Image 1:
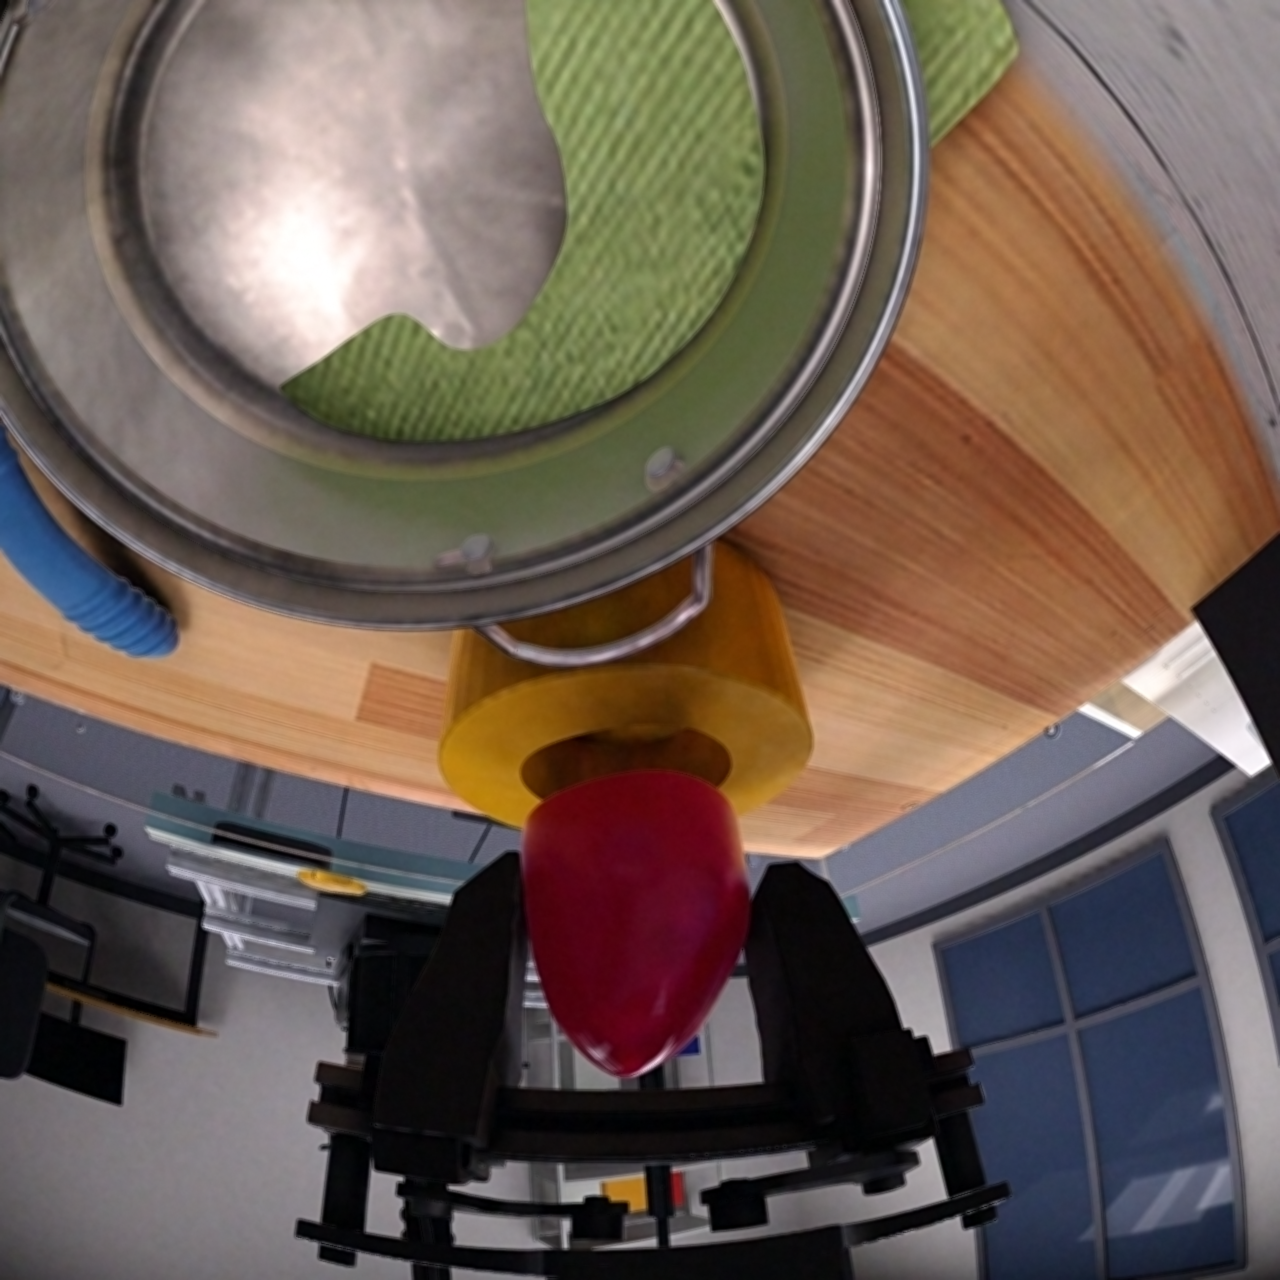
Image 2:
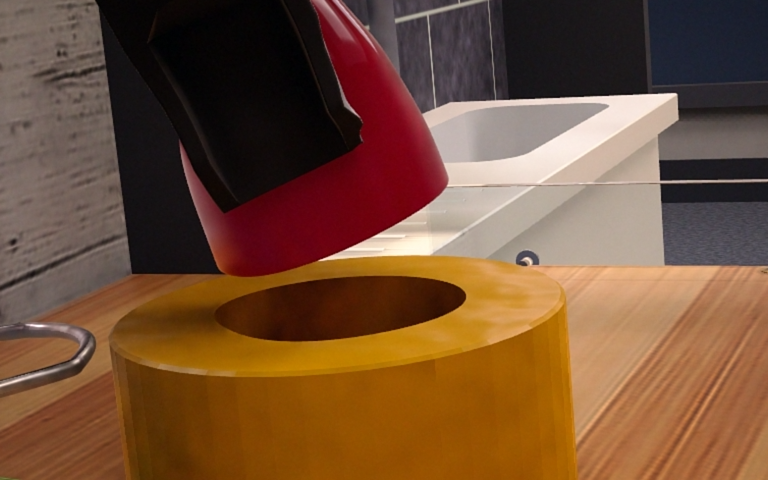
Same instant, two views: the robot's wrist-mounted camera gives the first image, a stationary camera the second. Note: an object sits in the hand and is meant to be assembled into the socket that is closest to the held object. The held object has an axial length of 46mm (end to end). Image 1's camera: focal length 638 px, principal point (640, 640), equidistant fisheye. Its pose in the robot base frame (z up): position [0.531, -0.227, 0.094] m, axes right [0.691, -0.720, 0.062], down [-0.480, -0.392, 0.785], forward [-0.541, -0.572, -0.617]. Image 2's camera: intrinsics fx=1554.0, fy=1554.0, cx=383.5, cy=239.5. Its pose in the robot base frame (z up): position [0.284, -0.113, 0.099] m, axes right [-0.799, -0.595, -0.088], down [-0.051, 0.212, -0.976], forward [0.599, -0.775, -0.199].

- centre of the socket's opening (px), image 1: (627, 776)
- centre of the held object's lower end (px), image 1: (632, 839)
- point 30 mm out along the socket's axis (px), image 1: (636, 920)
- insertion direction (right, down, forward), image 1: [-0.06, -0.78, 0.62]
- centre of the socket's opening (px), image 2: (337, 305)
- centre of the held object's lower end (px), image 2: (331, 225)
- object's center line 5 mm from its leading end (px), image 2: (319, 198)
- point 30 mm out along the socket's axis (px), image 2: (319, 129)
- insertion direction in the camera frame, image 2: [0.09, 0.98, 0.20]
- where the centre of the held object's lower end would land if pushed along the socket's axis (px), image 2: (338, 305)
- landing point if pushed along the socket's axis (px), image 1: (628, 777)
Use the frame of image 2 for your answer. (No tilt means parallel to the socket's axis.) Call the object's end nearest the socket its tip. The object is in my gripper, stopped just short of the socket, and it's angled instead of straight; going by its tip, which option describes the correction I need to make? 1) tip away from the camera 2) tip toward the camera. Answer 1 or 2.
2
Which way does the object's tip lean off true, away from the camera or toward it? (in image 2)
Away
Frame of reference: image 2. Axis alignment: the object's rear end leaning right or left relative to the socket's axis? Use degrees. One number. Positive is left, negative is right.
17
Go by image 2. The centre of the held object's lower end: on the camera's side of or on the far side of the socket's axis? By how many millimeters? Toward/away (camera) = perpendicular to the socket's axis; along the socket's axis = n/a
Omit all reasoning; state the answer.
0.2 mm to the far side
